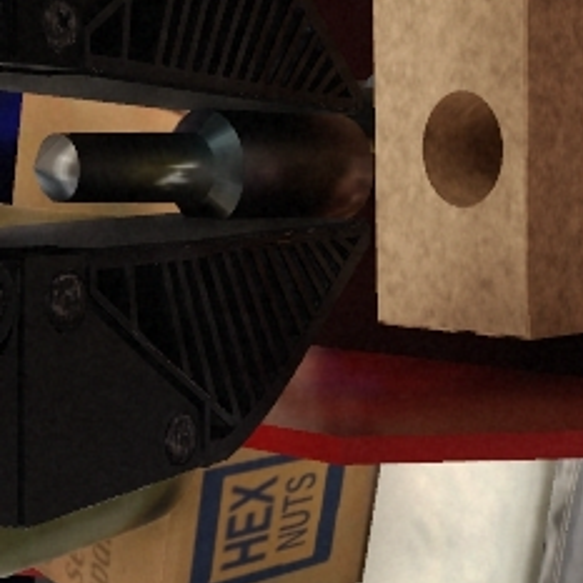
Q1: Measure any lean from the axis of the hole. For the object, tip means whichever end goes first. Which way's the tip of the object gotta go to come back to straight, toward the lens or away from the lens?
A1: Toward

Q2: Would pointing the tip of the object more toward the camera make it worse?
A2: No

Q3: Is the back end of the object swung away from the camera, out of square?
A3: No

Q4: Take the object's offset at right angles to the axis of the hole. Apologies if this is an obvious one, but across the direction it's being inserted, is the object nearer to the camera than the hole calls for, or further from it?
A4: nearer

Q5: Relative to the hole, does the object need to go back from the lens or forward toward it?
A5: Back from the lens, 4 mm.

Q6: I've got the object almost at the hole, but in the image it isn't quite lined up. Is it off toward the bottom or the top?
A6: bottom
